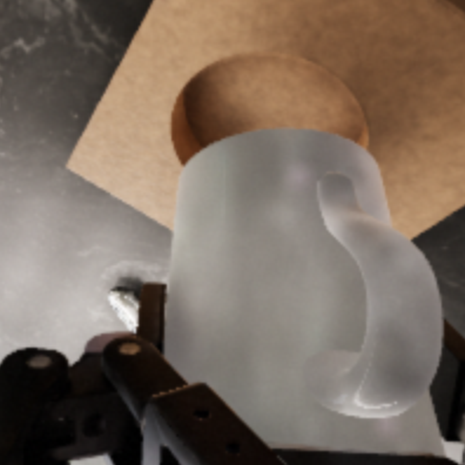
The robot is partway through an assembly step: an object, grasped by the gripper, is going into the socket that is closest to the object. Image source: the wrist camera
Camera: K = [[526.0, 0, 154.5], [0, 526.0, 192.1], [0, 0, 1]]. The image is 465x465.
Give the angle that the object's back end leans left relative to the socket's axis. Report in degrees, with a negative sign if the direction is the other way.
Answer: -13
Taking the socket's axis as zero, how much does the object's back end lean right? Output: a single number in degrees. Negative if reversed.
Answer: 13
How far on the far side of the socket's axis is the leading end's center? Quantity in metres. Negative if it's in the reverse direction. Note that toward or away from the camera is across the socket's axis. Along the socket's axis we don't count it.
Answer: -0.001
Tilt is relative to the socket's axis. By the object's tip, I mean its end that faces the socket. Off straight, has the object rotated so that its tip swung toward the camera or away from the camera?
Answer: Toward the camera
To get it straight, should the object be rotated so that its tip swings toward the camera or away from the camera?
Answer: Away from the camera
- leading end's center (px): (275, 181)
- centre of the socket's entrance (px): (263, 141)
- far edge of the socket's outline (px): (248, 209)
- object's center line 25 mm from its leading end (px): (278, 251)
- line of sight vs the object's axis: 60 degrees
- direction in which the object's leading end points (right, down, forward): [0.06, -0.87, 0.48]
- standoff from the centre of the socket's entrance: 0.022 m
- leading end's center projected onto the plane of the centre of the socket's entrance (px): (283, 142)
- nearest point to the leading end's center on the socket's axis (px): (253, 179)
